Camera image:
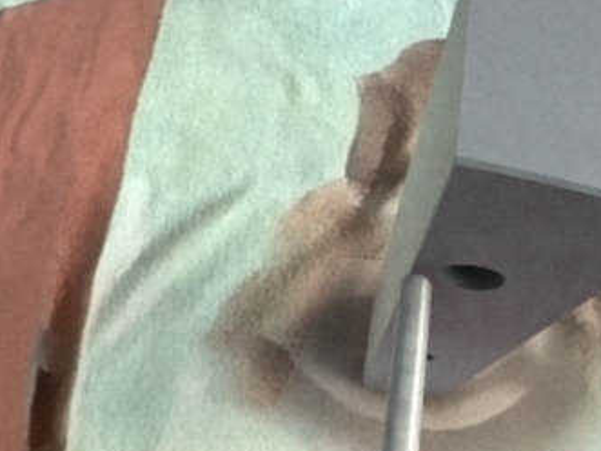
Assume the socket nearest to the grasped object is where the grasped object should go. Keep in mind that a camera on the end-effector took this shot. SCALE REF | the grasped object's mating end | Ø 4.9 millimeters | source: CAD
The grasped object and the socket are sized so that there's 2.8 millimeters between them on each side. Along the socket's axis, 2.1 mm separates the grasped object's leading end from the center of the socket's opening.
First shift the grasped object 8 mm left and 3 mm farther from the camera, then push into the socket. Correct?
No. That move goes the wrong way. Shift the grasped object 8 mm right and 3 mm farther from the camera. Then guide it straight in.
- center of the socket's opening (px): (470, 278)
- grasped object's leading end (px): (416, 278)
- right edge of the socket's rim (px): (505, 282)
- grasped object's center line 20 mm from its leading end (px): (403, 415)
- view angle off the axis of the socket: 69.8°
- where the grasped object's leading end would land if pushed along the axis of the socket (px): (417, 265)
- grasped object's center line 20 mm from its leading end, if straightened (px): (399, 414)
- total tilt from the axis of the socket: 1.8°
